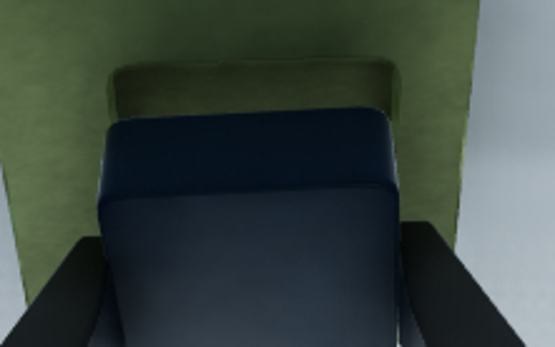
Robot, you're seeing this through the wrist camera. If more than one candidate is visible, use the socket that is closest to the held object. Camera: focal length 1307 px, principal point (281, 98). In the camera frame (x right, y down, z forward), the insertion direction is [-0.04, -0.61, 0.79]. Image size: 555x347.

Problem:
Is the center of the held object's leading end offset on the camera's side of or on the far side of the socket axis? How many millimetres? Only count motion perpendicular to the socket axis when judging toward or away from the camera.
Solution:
0 mm
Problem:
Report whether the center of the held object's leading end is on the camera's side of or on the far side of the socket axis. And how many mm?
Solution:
0 mm
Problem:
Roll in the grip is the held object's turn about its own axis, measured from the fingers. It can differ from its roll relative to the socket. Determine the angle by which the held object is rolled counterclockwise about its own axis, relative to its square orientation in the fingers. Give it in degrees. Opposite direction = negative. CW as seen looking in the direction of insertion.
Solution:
0.0
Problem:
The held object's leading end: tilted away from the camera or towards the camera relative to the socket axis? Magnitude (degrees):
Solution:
Towards, 3.6°
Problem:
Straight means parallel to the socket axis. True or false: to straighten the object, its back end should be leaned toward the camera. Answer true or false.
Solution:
true
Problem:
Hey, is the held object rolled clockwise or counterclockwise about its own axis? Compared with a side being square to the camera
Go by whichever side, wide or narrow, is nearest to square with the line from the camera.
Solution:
Counterclockwise
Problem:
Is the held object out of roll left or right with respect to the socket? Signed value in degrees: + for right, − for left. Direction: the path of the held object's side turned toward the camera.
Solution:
-2.3
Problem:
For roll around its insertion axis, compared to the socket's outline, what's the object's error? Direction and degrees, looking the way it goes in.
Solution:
Counterclockwise 2.3°
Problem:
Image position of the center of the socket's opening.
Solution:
(256, 173)
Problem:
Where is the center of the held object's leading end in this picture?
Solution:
(254, 210)
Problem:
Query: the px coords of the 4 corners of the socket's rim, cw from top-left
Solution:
(103, 65), (402, 56), (390, 268), (127, 277)
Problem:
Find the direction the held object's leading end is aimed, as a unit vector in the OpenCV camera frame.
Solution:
[-0.02, -0.66, 0.75]
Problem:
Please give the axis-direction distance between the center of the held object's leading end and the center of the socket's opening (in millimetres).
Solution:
6 mm
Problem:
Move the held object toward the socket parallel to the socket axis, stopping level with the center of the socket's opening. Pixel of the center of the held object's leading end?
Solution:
(253, 176)
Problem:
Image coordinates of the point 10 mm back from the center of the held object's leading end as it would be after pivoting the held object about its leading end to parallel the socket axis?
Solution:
(256, 271)
